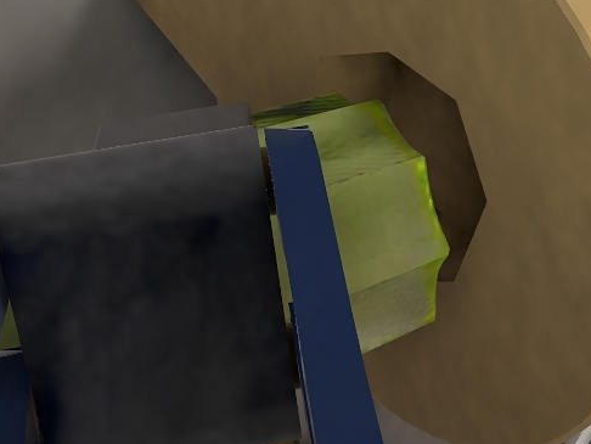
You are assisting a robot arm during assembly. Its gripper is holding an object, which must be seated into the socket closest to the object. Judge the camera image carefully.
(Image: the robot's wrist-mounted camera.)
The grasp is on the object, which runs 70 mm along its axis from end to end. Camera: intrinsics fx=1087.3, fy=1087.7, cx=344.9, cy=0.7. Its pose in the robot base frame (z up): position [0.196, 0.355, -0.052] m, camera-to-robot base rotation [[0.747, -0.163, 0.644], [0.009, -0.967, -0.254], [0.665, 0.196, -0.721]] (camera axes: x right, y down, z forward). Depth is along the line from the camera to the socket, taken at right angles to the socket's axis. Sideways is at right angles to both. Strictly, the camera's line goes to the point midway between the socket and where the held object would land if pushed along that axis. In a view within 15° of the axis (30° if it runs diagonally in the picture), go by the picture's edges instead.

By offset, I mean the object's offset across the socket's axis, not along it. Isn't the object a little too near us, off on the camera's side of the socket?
Yes

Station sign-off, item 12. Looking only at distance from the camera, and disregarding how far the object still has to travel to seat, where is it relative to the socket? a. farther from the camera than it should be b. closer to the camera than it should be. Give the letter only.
b

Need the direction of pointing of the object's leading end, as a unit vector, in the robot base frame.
[0.95, 0.14, 0.29]

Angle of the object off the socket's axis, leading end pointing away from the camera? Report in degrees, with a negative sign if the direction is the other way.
-16.3

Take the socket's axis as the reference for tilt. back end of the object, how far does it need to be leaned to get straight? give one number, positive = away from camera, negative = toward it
-16.3°

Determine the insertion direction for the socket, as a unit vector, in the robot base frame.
[1.00, 0.06, 0.00]

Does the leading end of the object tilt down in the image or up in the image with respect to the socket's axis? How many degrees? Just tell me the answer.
5.6° down

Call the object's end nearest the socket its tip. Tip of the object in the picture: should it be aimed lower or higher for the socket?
higher

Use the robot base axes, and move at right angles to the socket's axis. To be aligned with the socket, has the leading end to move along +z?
no

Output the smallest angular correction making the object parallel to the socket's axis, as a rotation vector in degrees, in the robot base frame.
[-1, 17, -5]

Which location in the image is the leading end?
(391, 199)

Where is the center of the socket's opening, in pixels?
(387, 164)

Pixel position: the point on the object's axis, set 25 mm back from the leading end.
(243, 249)

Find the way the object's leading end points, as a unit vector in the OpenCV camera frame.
[0.90, -0.23, 0.37]

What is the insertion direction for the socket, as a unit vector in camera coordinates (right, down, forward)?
[0.75, -0.22, 0.63]

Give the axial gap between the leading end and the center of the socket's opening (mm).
5.6

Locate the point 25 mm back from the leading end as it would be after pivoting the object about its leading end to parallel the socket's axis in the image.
(265, 258)

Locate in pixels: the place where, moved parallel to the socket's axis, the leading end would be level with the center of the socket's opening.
(416, 187)
